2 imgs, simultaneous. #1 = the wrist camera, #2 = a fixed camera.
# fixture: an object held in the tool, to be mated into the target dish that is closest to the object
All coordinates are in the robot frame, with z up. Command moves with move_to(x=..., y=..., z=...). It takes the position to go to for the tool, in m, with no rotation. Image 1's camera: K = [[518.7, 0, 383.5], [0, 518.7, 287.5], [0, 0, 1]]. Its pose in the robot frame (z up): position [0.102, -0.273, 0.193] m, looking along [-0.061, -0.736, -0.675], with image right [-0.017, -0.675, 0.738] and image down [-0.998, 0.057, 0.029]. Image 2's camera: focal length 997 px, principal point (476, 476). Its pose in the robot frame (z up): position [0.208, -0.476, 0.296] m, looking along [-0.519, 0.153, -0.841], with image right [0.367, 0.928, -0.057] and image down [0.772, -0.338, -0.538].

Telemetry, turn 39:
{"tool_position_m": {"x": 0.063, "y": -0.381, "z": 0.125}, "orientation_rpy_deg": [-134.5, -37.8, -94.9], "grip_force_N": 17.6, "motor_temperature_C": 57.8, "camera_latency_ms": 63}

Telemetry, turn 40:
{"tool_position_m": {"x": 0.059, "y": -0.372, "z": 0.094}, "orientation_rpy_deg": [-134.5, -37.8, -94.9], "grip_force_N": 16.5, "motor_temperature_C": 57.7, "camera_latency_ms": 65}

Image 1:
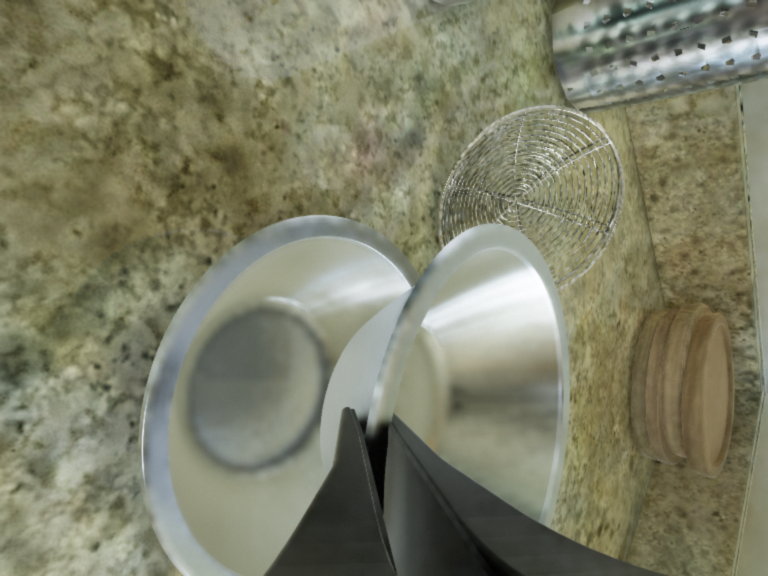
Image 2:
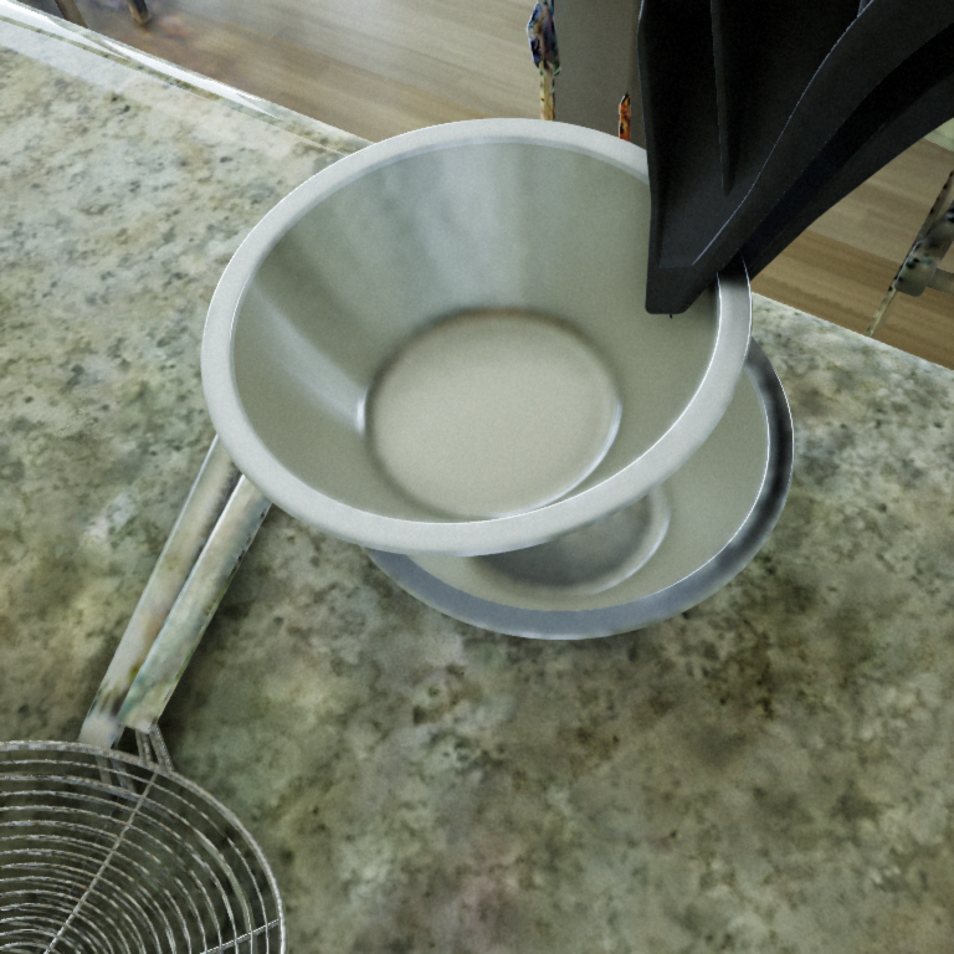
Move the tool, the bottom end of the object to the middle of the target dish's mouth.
move_to(x=0.064, y=-0.353, z=0.085)

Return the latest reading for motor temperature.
57.7 C
